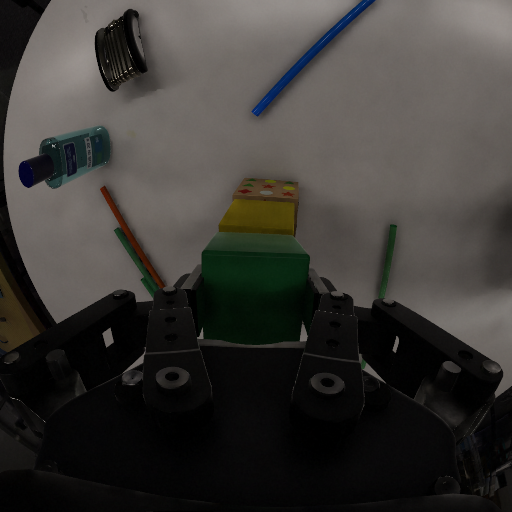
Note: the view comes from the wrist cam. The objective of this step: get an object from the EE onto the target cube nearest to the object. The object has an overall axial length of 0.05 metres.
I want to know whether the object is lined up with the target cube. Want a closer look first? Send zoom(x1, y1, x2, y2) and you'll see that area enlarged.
zoom(180, 180, 400, 400)
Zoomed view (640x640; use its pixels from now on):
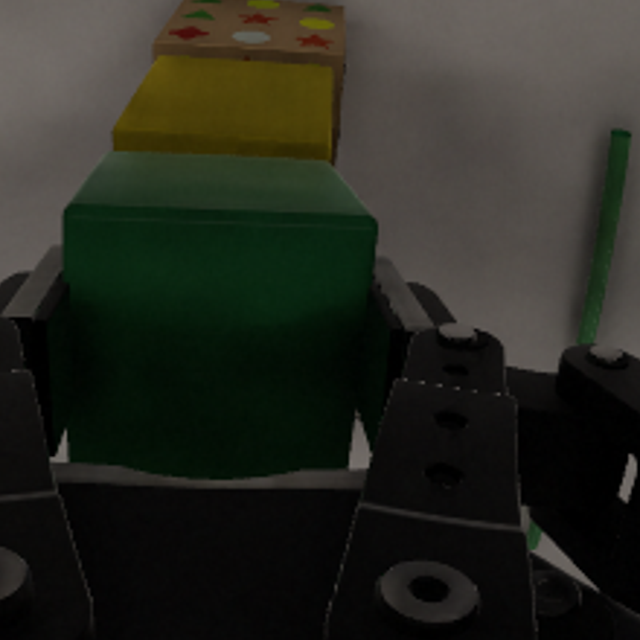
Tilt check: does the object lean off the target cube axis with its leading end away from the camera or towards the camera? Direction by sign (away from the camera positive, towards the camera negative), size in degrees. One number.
18.4
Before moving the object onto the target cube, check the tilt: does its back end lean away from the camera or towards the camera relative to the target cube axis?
Towards
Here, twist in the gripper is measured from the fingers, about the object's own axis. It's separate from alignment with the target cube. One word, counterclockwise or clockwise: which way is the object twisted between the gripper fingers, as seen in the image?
clockwise
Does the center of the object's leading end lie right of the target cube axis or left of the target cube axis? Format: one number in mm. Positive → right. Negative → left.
0.8
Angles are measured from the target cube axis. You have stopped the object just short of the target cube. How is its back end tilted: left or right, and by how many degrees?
Right, 5.1°
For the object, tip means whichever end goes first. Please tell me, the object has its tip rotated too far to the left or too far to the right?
Too far to the left.
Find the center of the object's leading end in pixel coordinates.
[212, 262]
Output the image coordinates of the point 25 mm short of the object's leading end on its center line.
[213, 303]
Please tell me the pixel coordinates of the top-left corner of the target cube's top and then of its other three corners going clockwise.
[109, 126], [332, 144], [313, 323], [120, 303]
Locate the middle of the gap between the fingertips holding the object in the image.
[216, 300]
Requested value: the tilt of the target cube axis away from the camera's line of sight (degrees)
33.3
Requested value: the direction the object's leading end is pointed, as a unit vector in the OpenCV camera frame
[-0.02, -0.26, 0.97]
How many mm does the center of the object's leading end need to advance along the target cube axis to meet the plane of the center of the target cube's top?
13.0 mm
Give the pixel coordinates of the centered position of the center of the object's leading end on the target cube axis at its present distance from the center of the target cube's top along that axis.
[208, 262]
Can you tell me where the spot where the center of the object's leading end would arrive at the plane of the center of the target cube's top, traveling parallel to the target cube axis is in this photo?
[220, 231]
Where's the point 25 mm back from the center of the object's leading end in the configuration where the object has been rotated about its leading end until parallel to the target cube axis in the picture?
[193, 335]
